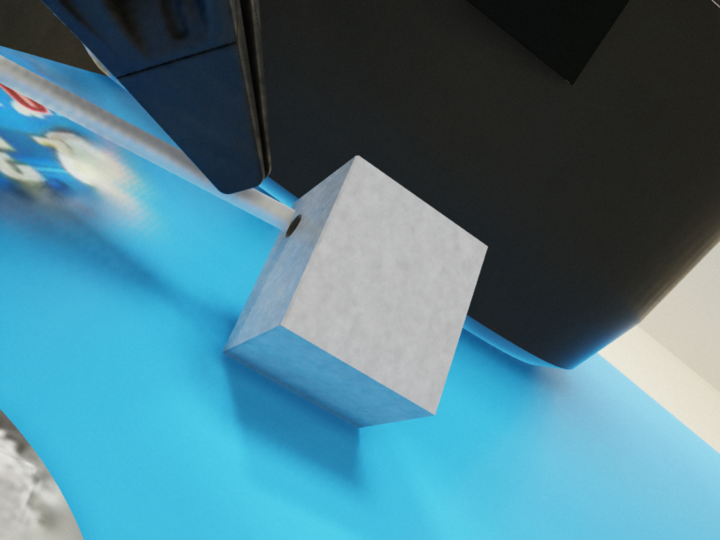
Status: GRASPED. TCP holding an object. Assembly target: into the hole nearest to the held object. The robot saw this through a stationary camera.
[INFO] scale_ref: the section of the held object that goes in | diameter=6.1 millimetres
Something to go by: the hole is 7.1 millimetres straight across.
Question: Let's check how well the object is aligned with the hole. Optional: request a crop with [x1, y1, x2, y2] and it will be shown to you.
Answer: [170, 120, 330, 280]
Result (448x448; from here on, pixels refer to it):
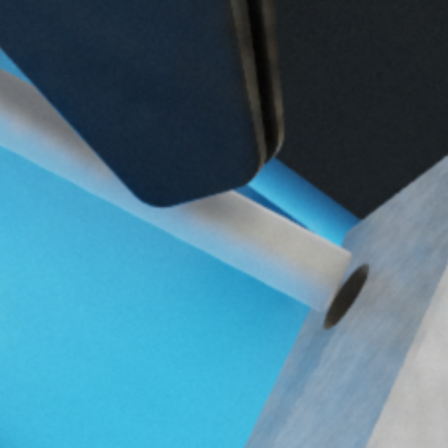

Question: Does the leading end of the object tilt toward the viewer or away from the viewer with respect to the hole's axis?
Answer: toward

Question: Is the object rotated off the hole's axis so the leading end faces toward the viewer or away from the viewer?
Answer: toward

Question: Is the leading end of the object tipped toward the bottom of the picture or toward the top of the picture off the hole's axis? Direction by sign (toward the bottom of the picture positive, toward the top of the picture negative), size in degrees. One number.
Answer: -5

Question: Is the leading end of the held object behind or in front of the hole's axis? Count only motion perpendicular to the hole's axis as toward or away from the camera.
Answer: behind

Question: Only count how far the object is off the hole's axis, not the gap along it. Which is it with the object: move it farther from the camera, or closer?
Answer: Move it closer to the camera, 1.7 mm.
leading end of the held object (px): (338, 283)
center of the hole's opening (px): (346, 296)
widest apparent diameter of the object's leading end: 67 px
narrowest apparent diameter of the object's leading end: 1 px
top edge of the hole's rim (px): (368, 262)
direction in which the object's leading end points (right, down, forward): [0.88, 0.46, 0.11]
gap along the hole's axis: 0.8 mm
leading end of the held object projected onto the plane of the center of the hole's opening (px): (346, 288)
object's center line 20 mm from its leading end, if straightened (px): (148, 161)
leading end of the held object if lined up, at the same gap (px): (339, 291)
